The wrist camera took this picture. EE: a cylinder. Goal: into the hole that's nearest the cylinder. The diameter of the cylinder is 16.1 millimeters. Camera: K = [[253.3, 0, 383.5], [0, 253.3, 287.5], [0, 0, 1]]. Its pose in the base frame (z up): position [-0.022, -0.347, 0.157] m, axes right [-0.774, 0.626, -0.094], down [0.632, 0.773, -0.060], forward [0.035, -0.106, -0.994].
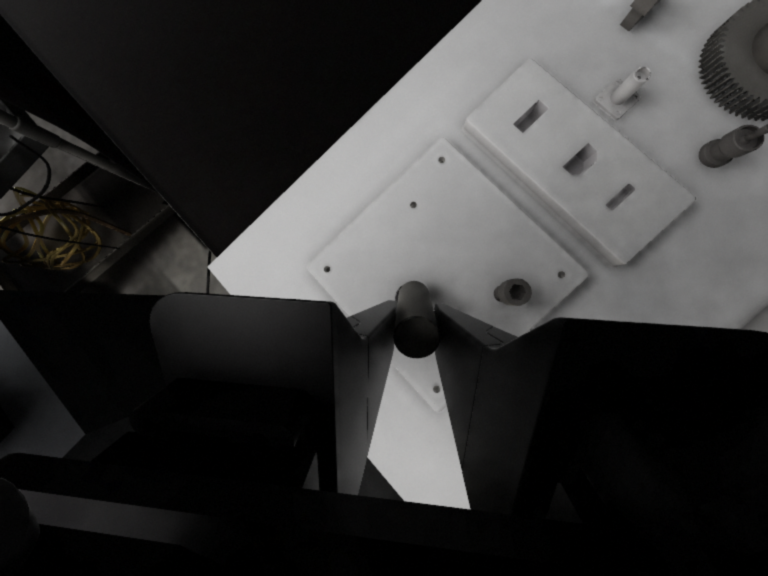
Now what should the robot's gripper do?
Swing the cylinder's rear end 19 degrees up in the image, pivoting on its lower end. Shift the cylinder 0.0014 m left and 0.0015 m down in the image. Then push it straight in.
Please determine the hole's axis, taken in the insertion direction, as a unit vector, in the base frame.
[0.00, 0.00, -1.00]
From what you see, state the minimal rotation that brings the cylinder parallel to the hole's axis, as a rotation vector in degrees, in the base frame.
[15, -12, 0]
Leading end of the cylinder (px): [413, 295]
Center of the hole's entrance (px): [410, 298]
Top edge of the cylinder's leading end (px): [413, 280]
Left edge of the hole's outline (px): [395, 298]
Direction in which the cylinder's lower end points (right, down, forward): [0.09, -0.27, 0.96]
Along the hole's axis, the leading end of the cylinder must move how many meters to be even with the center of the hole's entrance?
Unclear when looking along the axis: probably 0.0000 to 0.0120 m. A side view would help.
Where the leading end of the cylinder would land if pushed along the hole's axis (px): [413, 295]
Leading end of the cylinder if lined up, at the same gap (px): [411, 298]
